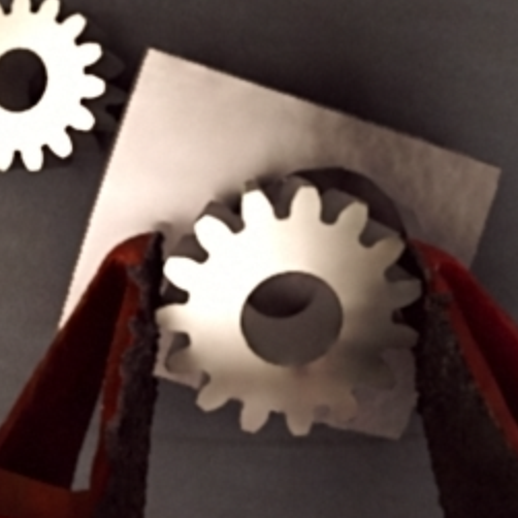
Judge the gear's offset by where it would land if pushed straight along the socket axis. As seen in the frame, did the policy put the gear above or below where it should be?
Below
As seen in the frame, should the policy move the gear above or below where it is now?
Above
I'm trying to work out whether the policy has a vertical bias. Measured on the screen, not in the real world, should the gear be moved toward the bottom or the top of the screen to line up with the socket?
Top
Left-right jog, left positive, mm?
-9.8 mm
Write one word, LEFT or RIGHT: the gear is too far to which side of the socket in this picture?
LEFT
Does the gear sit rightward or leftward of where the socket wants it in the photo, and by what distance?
Leftward, 9.8 mm
